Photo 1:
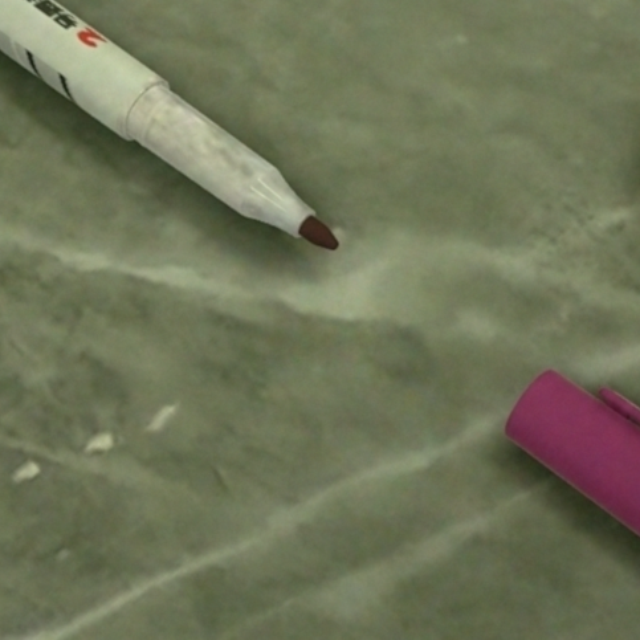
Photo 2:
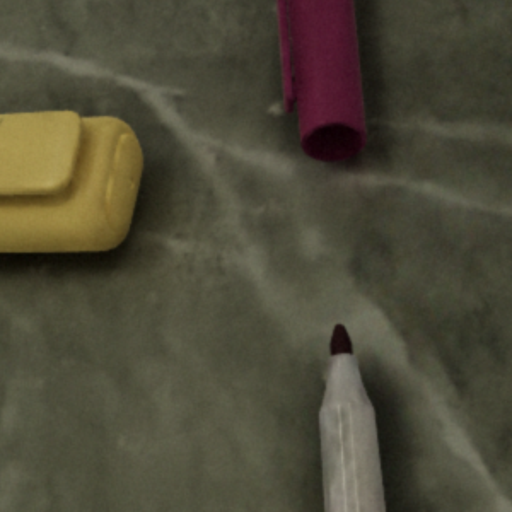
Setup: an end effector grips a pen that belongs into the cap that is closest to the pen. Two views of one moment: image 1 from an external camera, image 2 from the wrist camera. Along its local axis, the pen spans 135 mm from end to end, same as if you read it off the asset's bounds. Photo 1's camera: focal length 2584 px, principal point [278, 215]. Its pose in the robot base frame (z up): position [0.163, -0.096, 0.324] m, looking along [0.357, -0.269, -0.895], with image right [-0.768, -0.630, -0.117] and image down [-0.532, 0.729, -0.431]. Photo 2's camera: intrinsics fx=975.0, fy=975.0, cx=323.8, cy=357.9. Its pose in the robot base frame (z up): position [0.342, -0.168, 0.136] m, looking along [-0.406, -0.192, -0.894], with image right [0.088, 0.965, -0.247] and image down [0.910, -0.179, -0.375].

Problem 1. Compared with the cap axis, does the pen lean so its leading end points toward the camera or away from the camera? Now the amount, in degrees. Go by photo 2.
0°
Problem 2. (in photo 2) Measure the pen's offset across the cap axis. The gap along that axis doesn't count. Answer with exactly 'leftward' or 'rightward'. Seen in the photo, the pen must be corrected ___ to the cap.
rightward
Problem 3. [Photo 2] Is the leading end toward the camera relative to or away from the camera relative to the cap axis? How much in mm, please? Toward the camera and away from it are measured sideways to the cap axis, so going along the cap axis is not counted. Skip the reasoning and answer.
toward, 2 mm
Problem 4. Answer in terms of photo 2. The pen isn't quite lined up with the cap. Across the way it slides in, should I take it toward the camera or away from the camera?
away
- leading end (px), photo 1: [337, 247]
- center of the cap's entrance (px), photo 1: [529, 402]
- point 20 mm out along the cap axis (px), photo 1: [410, 317]
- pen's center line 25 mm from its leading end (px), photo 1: [199, 148]
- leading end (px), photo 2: [339, 324]
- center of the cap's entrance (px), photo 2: [333, 142]
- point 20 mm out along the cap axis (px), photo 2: [344, 248]
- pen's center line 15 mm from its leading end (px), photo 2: [347, 419]
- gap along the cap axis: 34 mm
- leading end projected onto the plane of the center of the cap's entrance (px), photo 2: [322, 137]
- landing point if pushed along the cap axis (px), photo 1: [535, 388]
